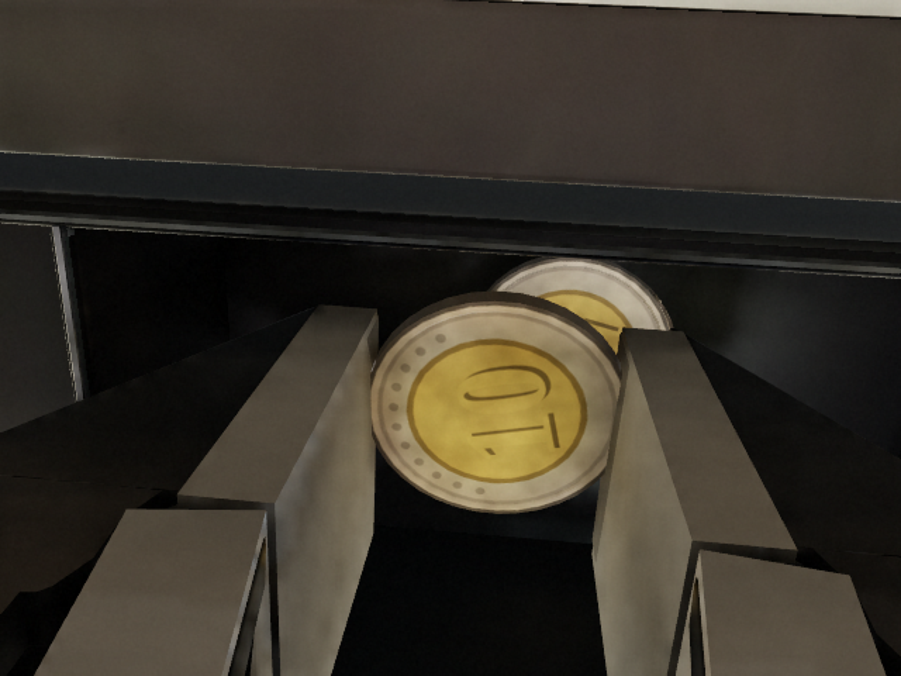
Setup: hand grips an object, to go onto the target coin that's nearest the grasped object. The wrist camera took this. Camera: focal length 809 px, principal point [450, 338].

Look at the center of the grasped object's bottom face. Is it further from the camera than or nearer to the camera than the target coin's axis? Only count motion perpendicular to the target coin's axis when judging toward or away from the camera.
Nearer

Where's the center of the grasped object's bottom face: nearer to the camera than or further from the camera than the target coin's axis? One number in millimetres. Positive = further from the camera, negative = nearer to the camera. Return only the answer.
-4.3

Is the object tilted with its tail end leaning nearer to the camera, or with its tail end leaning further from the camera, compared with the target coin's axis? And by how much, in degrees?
Further, 11°

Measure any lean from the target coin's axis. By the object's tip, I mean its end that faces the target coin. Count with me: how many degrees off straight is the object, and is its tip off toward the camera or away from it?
11 degrees, toward the camera.
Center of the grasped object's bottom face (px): [496, 404]
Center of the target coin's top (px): [566, 357]
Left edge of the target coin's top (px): [463, 359]
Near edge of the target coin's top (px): [565, 256]
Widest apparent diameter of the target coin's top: 207 px
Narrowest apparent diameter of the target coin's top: 188 px
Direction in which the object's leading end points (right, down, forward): [0.09, -0.53, 0.84]
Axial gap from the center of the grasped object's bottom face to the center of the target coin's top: 22.5 mm
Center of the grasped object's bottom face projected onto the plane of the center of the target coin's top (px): [502, 328]
